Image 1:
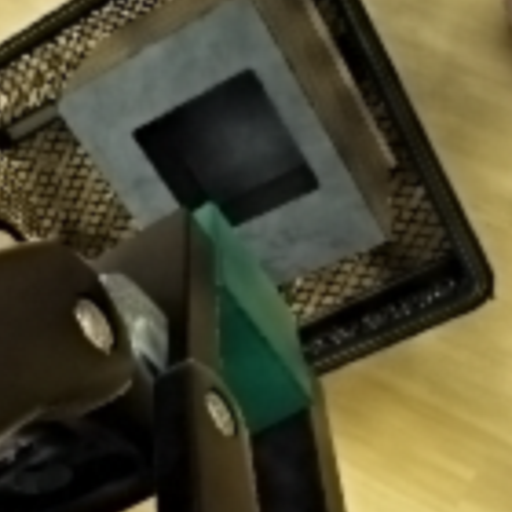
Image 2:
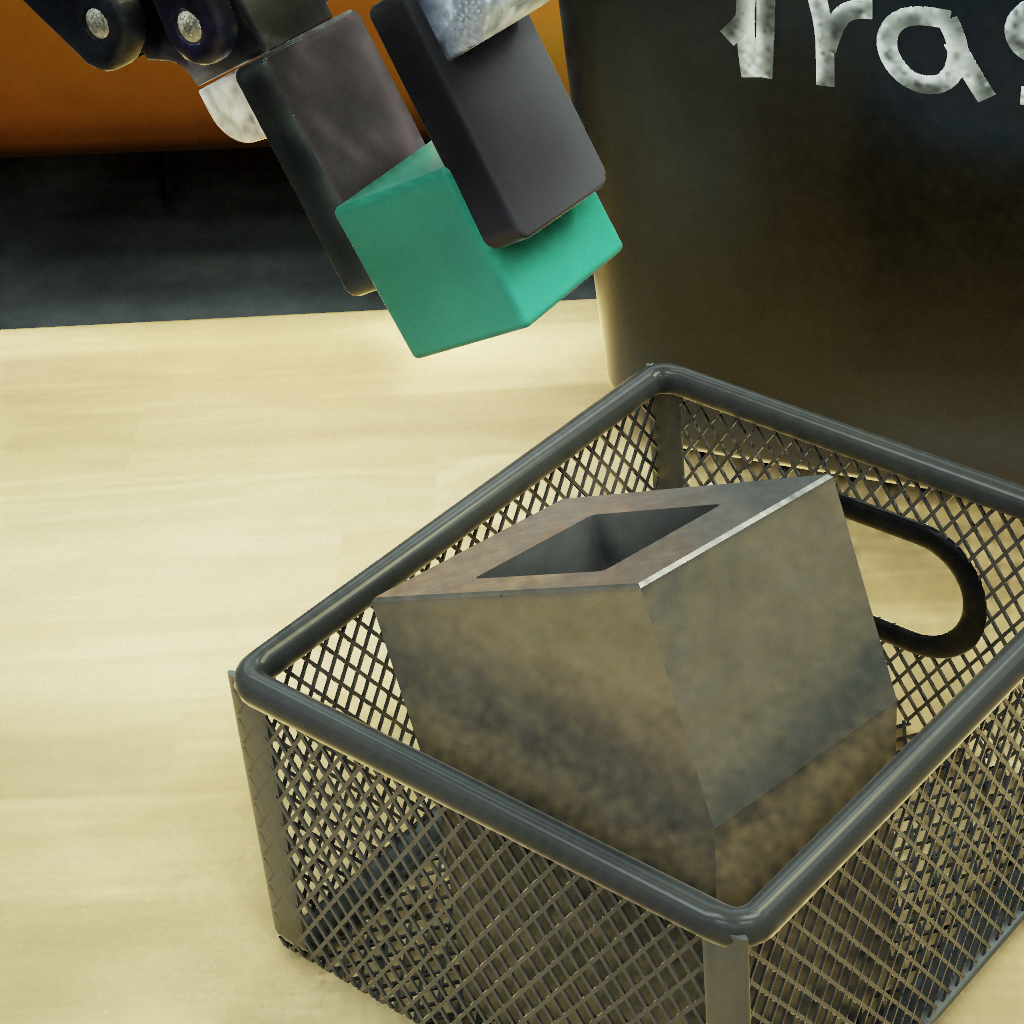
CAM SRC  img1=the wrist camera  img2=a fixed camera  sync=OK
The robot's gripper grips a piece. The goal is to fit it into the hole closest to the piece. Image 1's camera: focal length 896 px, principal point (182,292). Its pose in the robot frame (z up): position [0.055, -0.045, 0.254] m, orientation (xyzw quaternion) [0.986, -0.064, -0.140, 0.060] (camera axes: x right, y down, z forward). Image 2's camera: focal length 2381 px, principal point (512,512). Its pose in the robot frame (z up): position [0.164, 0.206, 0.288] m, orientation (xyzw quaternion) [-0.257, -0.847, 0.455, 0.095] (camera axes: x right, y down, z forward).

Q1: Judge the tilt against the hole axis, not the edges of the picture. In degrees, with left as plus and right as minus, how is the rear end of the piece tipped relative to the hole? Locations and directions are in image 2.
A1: +11°
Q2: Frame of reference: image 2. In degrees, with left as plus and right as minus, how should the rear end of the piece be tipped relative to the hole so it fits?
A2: -11°
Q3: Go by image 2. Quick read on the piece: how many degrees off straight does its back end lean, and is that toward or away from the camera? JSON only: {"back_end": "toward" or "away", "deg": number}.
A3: {"back_end": "toward", "deg": 5}
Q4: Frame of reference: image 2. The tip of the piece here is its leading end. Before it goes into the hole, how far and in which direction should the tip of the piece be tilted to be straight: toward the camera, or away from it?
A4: 5° toward the camera
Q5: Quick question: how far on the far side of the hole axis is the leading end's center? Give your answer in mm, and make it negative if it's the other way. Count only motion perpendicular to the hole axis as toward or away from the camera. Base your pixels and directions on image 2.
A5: 7.6
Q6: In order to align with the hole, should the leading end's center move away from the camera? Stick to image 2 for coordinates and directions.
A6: No
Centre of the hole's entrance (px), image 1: (225,159)
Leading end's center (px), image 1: (189,295)
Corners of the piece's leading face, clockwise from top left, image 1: (80,278), (212,197), (294,312), (169,381)
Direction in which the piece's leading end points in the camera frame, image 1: [-0.03, -0.52, 0.85]
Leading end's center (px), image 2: (520,305)
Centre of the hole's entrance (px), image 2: (597,541)
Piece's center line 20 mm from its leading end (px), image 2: (455,185)
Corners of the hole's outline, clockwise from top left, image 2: (472,578), (592,514), (723,503), (603,571)
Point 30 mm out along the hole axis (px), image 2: (537,347)
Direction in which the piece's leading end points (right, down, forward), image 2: [0.47, 0.84, 0.27]
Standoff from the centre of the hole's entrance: 35.7 mm
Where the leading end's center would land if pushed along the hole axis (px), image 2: (590,532)
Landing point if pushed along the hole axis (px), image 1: (220,194)
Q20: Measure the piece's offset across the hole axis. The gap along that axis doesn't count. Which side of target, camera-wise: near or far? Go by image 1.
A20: Far.
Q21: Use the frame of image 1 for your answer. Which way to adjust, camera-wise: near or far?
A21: Near.
